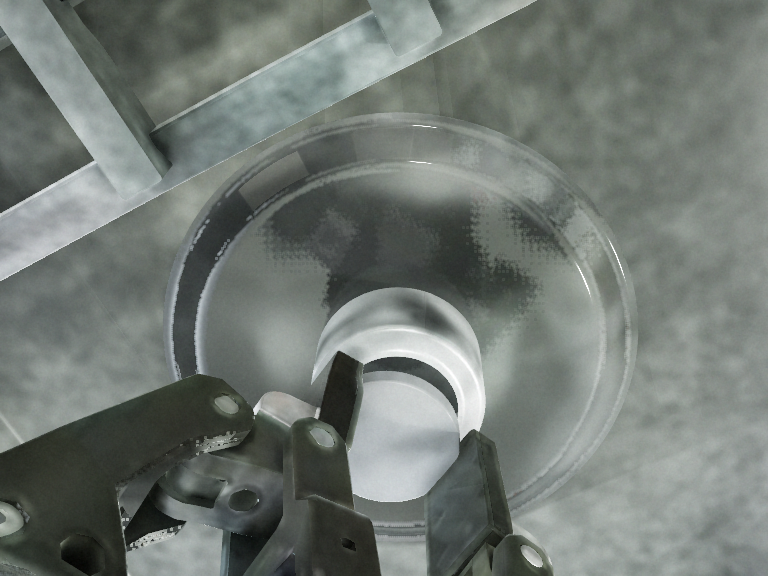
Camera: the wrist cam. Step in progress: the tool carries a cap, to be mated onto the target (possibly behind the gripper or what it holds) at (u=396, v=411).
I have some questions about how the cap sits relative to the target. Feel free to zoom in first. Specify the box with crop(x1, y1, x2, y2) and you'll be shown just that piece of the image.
crop(300, 240, 530, 470)
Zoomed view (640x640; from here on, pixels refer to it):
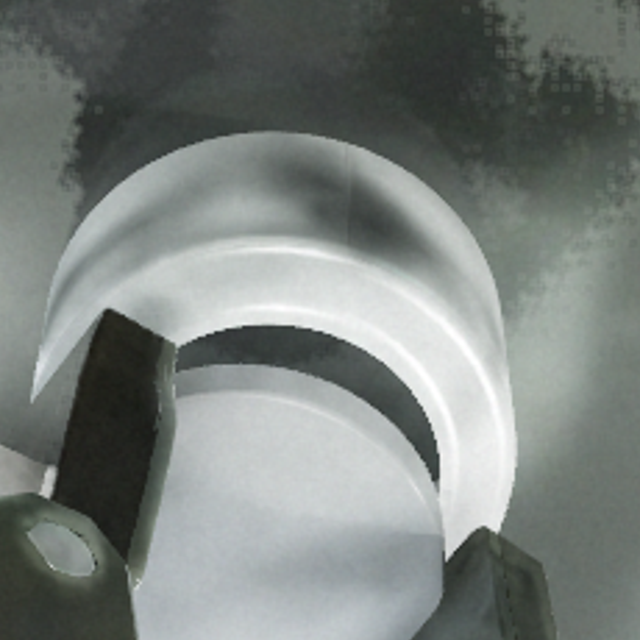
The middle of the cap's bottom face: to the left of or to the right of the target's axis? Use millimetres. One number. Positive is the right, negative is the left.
-1.6
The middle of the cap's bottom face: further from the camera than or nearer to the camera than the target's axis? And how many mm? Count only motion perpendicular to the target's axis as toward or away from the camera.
further, 2.5 mm
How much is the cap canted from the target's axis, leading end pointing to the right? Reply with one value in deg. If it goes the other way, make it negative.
1
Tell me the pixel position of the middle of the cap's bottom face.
[246, 532]
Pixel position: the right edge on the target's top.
[449, 486]
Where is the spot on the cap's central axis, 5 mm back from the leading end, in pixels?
[243, 564]
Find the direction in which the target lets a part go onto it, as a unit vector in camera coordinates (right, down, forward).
[0.04, -0.38, 0.93]
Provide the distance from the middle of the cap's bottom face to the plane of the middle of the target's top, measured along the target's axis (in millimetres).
5.3 mm
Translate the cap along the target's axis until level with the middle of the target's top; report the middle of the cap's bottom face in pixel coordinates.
[248, 499]
